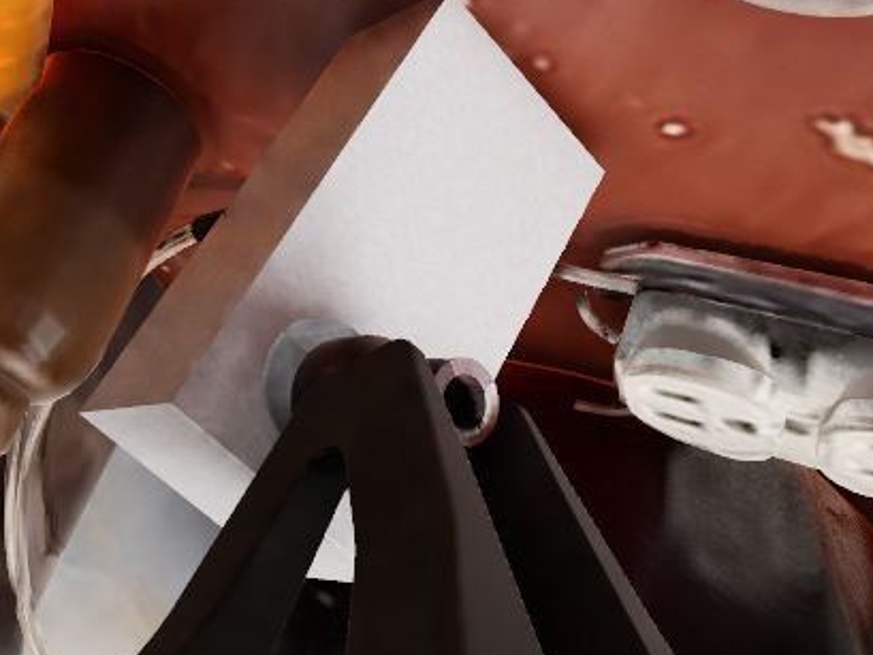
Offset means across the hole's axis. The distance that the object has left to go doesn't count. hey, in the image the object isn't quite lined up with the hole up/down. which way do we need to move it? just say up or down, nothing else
up
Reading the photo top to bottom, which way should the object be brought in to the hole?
Toward the top
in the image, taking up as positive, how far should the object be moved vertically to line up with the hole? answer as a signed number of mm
+1.7 mm
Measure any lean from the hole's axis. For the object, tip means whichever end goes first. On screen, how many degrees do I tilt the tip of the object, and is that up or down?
4°, down
